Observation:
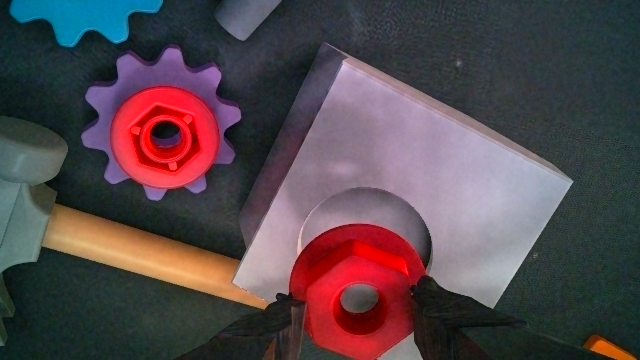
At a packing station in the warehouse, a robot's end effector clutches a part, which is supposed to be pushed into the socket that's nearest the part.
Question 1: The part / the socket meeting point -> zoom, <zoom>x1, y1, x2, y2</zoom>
<zoom>270, 90, 540, 360</zoom>
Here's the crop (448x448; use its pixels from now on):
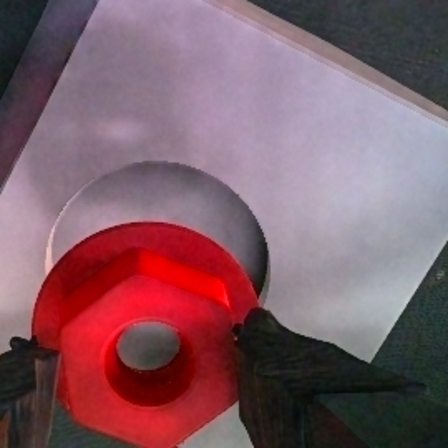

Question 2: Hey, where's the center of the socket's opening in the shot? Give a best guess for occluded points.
(156, 270)

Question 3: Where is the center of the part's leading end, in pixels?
(146, 329)

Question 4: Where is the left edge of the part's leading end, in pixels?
(32, 315)

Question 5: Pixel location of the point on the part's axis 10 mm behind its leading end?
(149, 356)

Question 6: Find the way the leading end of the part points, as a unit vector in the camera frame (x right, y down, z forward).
[0.02, -0.22, 0.98]

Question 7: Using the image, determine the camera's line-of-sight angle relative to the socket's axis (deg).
19.0°

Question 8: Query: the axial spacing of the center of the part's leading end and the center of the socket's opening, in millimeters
26.1 mm

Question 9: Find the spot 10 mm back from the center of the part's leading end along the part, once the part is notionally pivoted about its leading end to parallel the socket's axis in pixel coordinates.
(142, 355)

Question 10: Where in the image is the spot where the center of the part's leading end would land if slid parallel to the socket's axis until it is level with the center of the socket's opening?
(154, 273)
